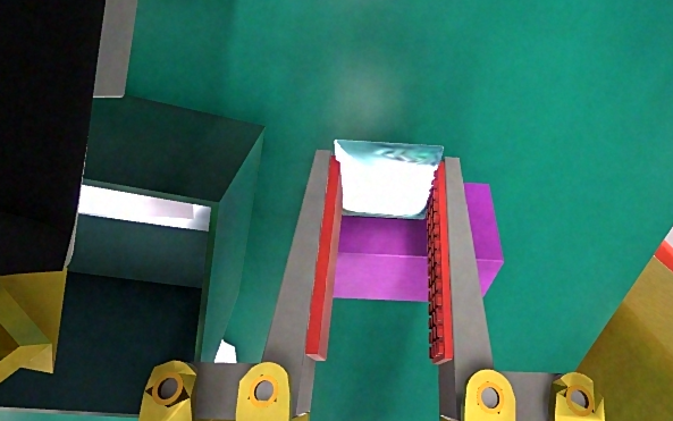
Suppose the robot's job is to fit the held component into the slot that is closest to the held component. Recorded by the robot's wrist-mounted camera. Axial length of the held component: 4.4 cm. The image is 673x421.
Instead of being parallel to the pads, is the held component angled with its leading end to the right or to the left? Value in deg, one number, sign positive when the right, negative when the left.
0
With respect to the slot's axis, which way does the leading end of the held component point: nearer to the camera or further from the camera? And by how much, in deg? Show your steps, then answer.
If it were straight, the held component would be seen about 35° from end-on
It's seen about 29° from end-on
Its rear end leans 35 - 29 = 6° nearer to the camera, so its leading end points further from the camera
Final answer: 6° further
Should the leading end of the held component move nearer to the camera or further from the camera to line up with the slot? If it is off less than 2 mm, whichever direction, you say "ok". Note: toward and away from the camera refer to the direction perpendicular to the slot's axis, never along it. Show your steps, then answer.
Leading end at (383, 216), slot at (383, 210)
Gap along the axis ≈ 1.6 mm
Pushed straight in, it lands at (383, 218)
Its miss has a component of 8.3 px nearer to the camera
Scale that way ≈ 2.1 px/mm
Offset = 8.3 / 2.1 = 4.0 mm
Final answer: further
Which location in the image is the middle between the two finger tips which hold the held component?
(386, 179)
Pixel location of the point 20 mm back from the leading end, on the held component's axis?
(385, 188)
